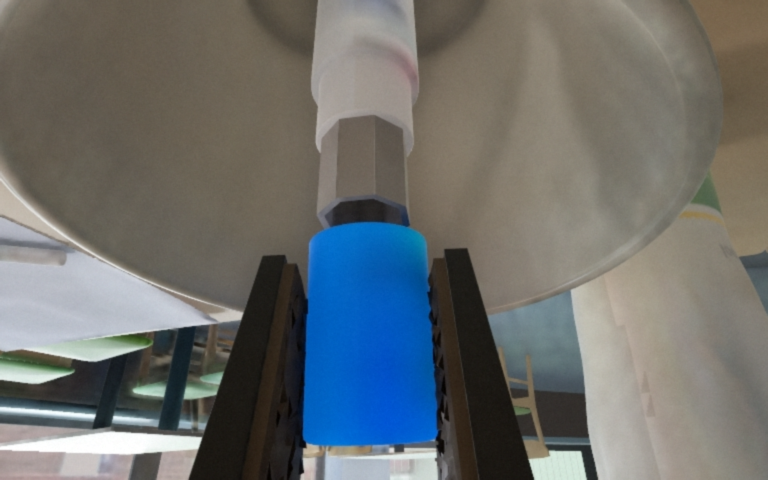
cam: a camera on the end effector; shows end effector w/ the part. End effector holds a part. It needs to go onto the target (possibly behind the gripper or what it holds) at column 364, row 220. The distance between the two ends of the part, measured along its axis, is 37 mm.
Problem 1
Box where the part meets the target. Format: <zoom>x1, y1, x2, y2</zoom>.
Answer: <zoom>190, 90, 580, 480</zoom>
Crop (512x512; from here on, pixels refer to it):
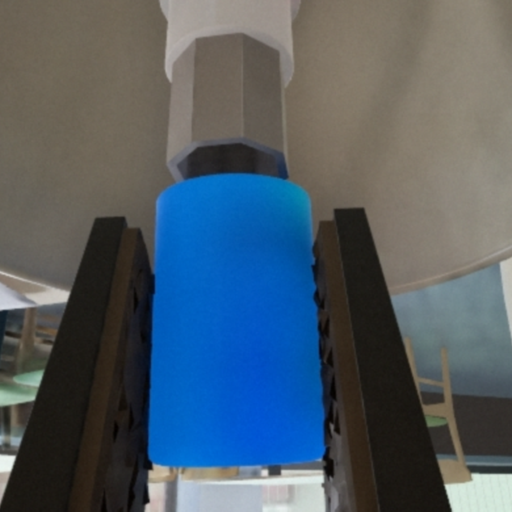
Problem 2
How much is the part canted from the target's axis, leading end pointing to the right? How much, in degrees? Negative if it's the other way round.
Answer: -1
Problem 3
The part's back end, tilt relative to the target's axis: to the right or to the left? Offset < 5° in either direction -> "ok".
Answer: ok
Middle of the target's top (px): [229, 171]
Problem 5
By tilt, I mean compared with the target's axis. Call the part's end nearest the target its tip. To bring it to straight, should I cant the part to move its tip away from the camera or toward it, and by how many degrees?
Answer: Tip away from the camera, 7°
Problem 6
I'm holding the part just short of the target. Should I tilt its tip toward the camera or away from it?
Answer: Away from the camera.
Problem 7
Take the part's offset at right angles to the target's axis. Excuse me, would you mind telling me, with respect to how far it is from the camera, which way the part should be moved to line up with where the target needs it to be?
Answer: Nearer the camera
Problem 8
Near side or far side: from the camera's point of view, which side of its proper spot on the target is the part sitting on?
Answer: Far side
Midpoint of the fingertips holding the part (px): [235, 277]
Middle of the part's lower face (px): [233, 203]
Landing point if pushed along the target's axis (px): [233, 186]
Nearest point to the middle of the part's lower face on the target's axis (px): [229, 188]
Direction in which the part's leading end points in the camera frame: [-0.03, -0.93, 0.36]
